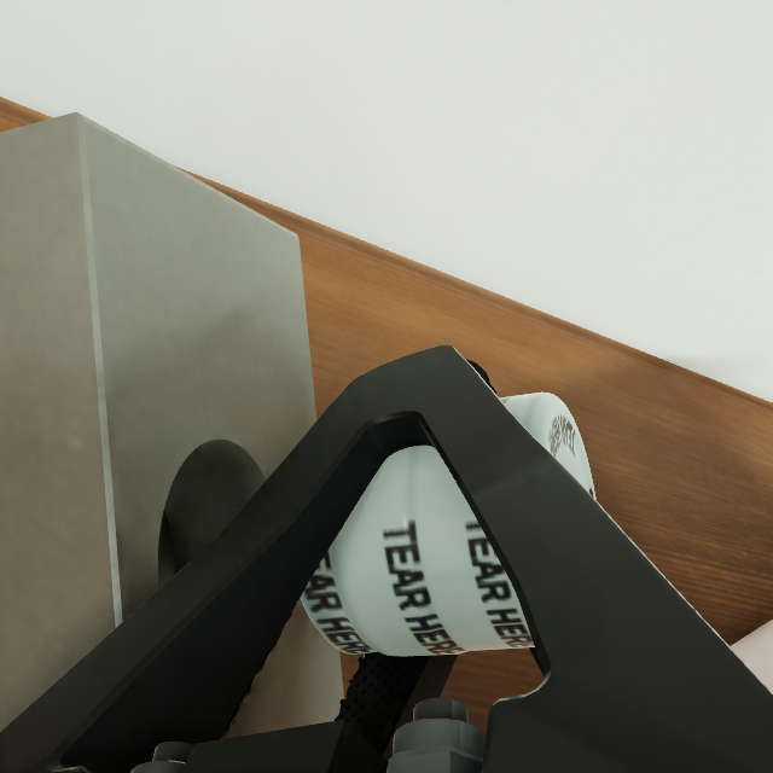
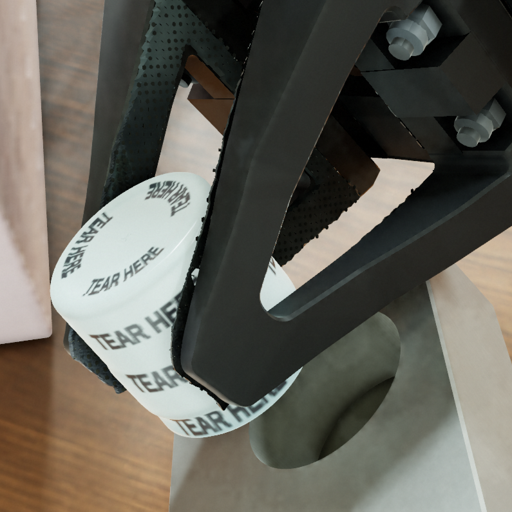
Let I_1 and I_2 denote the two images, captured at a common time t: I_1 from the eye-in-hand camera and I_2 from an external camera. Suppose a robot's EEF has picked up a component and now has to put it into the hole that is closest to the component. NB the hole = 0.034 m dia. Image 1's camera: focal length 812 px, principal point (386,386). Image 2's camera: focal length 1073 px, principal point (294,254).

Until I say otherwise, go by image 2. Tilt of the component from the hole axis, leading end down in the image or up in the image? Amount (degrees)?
down, 6 deg
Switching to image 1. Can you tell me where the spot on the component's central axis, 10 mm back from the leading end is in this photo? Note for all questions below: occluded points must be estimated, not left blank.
(409,529)
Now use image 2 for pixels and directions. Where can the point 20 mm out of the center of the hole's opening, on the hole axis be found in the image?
(249,318)
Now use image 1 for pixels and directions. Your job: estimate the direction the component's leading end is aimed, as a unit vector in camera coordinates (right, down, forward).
[-0.90, 0.16, 0.41]
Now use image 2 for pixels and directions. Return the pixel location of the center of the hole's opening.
(322,386)
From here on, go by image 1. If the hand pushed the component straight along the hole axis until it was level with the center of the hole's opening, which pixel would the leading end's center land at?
(252,542)
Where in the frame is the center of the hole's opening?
(229,562)
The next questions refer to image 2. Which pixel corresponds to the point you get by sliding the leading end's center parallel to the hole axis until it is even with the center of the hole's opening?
(290,412)
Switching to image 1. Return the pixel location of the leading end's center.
(345,535)
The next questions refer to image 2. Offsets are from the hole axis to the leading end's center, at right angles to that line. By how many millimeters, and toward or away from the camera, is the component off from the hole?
1.9 mm away from the camera.
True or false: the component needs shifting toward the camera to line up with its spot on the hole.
True
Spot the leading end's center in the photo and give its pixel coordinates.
(238,365)
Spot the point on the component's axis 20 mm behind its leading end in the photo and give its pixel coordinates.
(171,289)
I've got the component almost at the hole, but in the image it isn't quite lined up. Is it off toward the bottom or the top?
bottom
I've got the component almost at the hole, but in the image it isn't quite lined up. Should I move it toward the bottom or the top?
top
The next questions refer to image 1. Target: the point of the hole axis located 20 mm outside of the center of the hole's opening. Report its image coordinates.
(366,553)
